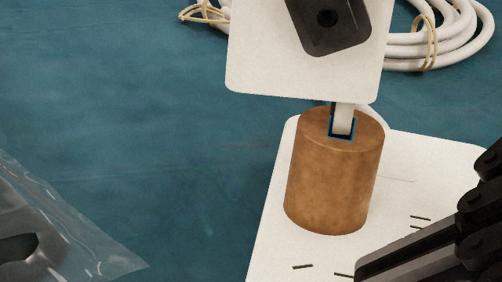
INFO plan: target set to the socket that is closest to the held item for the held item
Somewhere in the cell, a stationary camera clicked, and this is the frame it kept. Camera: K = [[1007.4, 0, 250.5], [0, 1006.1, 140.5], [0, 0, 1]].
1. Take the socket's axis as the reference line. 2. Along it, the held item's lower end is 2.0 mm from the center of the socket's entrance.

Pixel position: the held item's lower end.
(339, 124)
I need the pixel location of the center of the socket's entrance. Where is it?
(341, 126)
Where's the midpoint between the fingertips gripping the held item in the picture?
(330, 3)
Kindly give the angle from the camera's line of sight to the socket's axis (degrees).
61°
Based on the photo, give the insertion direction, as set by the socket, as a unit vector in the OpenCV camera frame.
[-0.13, 0.85, 0.51]
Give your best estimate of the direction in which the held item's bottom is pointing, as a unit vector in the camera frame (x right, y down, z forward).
[-0.10, 0.85, 0.52]
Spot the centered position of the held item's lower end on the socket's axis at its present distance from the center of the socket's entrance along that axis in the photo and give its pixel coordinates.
(342, 121)
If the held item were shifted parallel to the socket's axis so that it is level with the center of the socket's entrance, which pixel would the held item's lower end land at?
(338, 129)
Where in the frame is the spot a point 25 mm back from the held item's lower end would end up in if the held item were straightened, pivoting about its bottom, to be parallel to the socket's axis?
(352, 60)
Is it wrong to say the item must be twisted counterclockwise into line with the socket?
Yes
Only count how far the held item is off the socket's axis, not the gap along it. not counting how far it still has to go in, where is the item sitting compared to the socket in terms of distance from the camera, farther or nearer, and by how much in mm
nearer, 2.3 mm
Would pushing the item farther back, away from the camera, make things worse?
No
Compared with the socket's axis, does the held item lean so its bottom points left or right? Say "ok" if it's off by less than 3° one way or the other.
ok
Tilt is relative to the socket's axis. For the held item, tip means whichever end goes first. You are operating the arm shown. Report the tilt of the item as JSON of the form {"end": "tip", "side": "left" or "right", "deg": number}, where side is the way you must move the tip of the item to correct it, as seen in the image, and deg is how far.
{"end": "tip", "side": "left", "deg": 2}
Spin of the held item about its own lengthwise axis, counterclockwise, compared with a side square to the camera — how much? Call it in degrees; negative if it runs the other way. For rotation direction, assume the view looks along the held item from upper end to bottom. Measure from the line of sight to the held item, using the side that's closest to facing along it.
8
